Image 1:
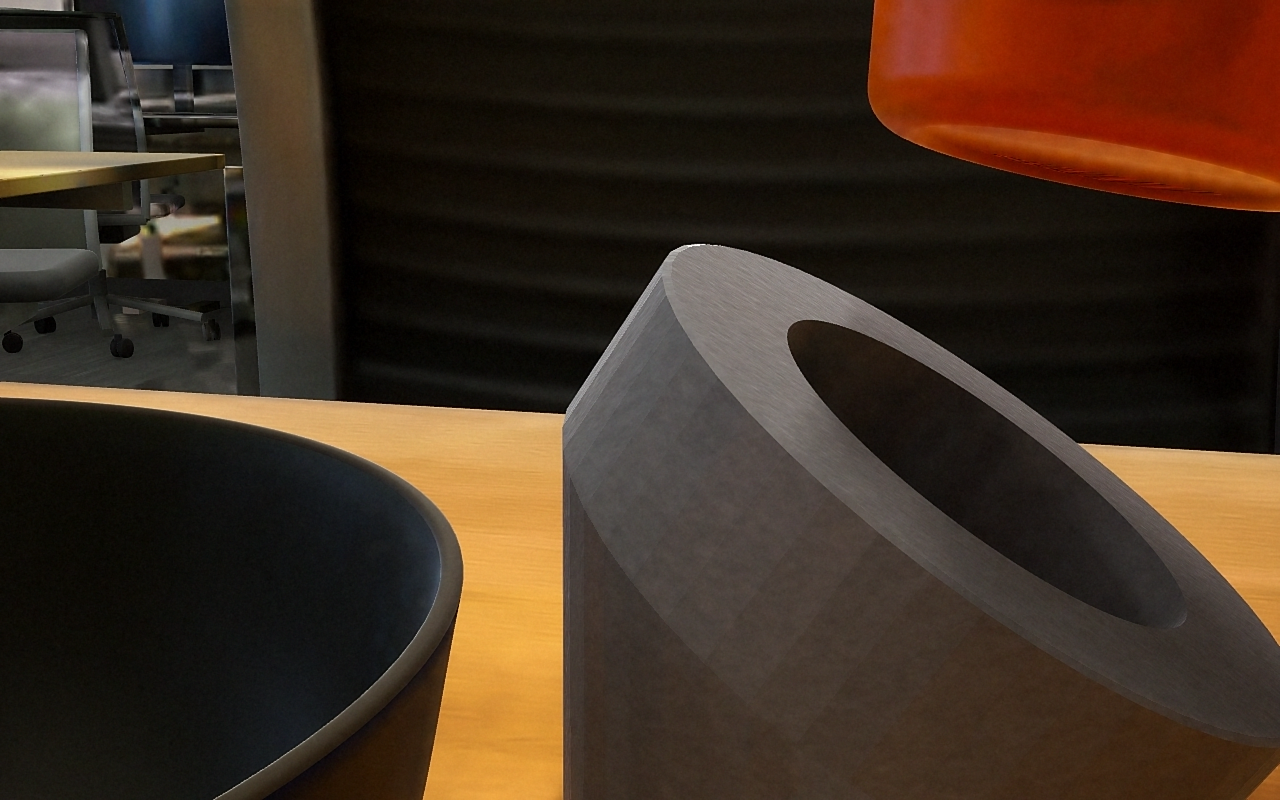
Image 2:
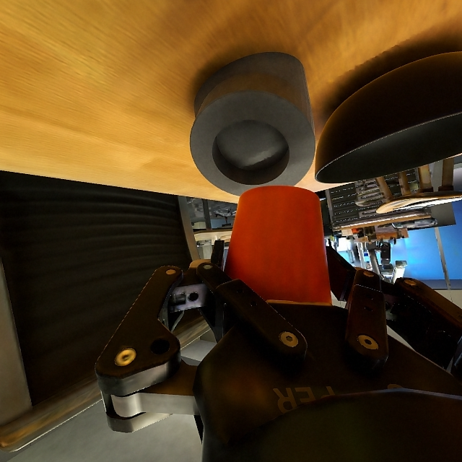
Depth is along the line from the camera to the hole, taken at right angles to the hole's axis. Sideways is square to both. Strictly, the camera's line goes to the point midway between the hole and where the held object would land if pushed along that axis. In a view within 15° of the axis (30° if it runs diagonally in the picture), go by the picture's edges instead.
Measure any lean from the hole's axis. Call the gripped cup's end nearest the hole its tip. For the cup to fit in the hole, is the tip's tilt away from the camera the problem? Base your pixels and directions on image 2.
No
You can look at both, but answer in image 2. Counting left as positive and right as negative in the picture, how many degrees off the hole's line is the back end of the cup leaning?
-3°
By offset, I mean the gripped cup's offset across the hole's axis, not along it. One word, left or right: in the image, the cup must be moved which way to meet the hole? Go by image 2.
left
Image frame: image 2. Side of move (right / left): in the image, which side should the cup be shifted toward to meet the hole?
Left
